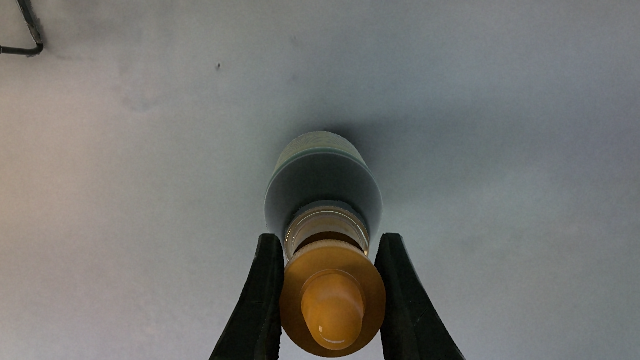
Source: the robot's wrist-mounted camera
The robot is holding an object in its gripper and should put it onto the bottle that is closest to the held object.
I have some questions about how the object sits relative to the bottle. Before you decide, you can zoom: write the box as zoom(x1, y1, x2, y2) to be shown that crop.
zoom(260, 170, 450, 360)
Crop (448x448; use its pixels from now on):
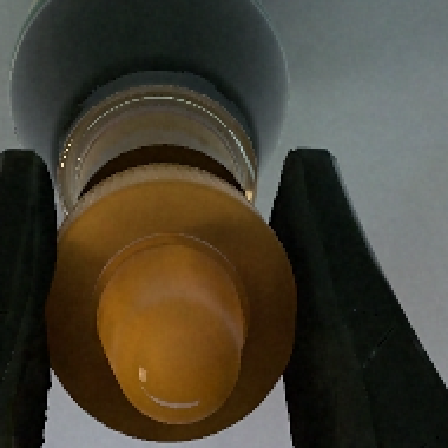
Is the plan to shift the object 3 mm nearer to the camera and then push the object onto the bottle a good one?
No. Tilt the object's rear end 16° further from the camera, pivoting on its leading end. Then make that move, and push it straight on.
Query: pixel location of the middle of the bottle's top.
(162, 230)
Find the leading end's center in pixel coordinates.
(163, 282)
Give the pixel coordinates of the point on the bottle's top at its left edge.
(71, 239)
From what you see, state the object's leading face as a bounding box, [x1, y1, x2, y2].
[46, 164, 280, 401]
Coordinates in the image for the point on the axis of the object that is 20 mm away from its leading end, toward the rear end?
(169, 312)
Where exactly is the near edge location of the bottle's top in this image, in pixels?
(154, 143)
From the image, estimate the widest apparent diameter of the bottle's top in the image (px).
183
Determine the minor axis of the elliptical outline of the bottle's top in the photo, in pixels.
169
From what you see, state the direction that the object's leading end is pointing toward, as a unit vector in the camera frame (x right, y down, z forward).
[-0.01, 0.06, 1.00]
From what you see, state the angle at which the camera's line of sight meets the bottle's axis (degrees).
24
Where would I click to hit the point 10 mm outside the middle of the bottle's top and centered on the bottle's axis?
(165, 262)
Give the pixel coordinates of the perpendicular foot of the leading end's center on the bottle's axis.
(165, 259)
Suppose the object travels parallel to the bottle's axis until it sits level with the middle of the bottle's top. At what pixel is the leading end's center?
(161, 252)
